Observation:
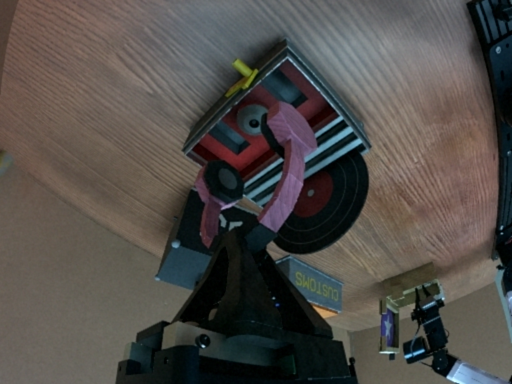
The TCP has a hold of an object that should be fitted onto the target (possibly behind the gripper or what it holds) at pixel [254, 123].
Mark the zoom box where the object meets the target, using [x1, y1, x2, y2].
[180, 70, 330, 220]
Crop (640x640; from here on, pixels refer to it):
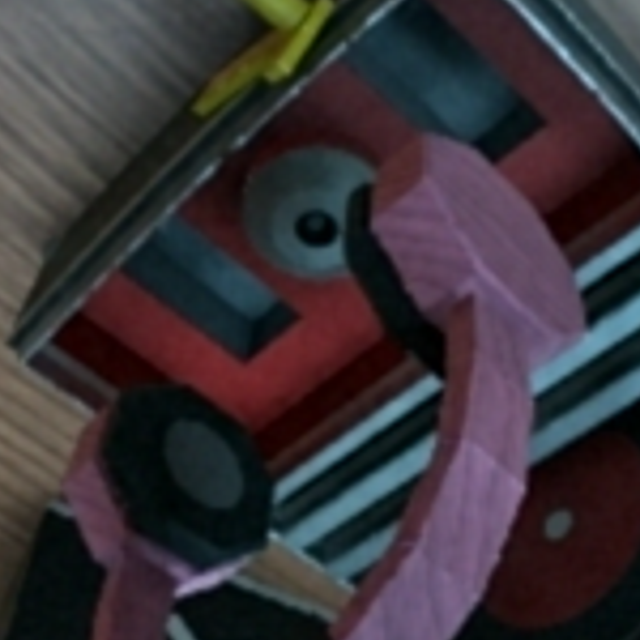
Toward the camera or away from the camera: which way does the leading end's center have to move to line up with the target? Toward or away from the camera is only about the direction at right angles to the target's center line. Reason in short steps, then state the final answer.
Leading end at (313,322), target at (316,229)
Gap along the axis ≈ 32.2 mm
Pushed straight on, it lands at (323,245)
Its miss has a component of 14.9 px away from the camera
Scale that way ≈ 3.51 px/mm
Offset = 14.9 / 3.51 = 4.2 mm
=> Toward
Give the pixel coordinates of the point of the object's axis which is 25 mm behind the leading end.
(302,396)
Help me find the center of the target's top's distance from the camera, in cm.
25.6 cm
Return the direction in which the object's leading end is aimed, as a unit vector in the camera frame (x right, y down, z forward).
[0.08, -0.73, 0.68]
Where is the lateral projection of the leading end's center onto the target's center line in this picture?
(306,305)
